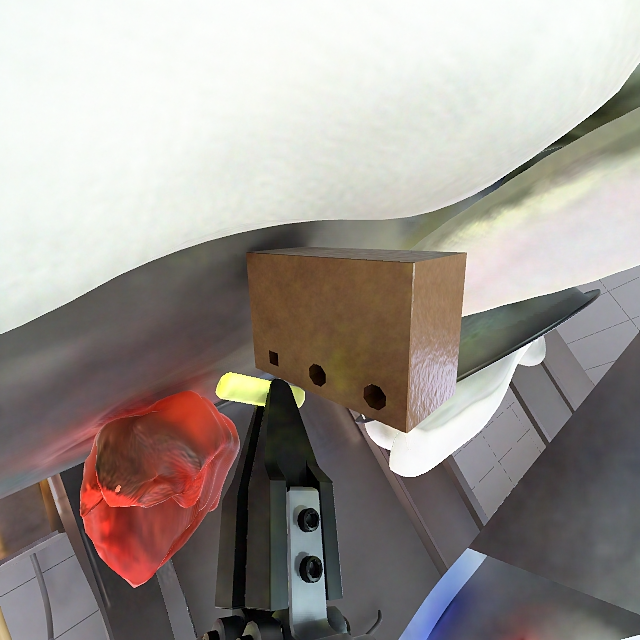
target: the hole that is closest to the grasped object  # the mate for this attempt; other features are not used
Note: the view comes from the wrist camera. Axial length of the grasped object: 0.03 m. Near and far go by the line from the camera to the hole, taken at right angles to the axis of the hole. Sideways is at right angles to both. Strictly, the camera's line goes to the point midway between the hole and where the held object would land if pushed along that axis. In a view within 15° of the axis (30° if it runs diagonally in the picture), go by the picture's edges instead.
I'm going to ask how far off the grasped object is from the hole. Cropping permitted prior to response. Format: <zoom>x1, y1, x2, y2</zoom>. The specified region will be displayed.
<zoom>190, 310, 360, 480</zoom>
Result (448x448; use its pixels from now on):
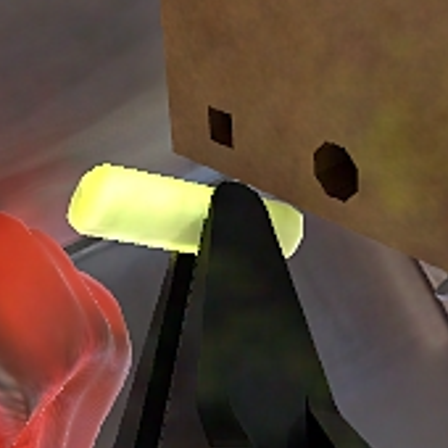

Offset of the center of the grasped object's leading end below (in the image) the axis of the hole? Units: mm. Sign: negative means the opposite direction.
5.2

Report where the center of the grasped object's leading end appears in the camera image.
[290, 234]

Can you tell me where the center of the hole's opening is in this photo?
[335, 171]

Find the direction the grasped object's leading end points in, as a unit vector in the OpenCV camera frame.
[0.82, 0.28, 0.50]

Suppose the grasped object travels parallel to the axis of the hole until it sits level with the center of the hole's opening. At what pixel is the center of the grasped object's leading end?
[348, 205]

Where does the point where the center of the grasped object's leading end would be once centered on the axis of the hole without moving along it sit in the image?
[277, 198]

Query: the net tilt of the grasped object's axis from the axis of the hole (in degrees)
31

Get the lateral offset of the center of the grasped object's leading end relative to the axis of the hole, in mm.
5.3
